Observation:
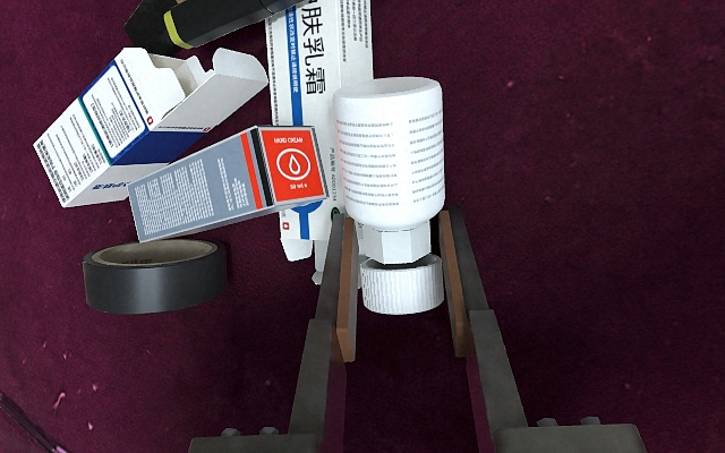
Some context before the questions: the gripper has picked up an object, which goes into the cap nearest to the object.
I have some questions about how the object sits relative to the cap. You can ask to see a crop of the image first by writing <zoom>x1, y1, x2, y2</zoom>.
<zoom>240, 0, 520, 280</zoom>
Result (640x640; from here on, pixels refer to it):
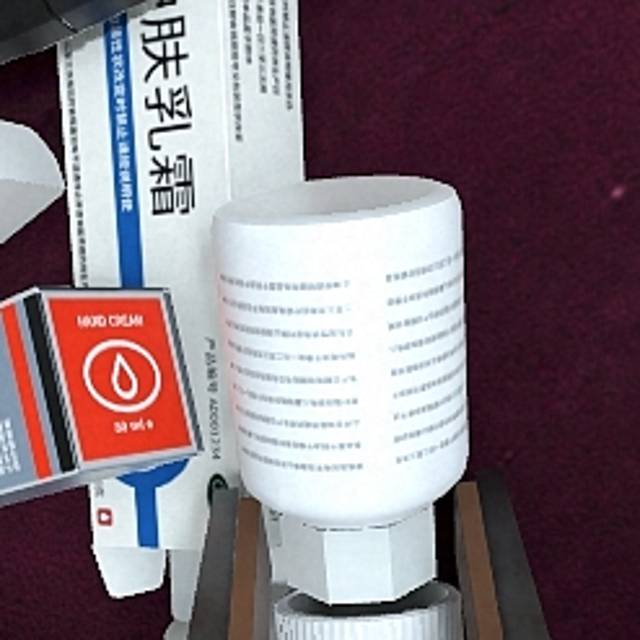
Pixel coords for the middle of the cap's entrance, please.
(366, 596)
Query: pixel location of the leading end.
(361, 566)
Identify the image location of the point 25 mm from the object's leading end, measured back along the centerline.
(349, 412)
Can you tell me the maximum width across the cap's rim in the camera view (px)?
161
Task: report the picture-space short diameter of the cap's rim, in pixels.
34
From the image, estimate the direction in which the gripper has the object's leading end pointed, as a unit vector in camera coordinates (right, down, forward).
[0.10, 0.90, 0.42]
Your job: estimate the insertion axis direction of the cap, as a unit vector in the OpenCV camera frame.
[0.09, 0.99, 0.14]
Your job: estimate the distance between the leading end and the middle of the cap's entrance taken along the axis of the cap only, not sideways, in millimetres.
5.7
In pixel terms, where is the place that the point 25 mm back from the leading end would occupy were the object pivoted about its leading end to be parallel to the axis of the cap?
(348, 402)
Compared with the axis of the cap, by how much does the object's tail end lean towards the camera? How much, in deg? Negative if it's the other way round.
17
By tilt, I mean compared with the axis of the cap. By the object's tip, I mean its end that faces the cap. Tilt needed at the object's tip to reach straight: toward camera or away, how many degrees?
Toward, 17°
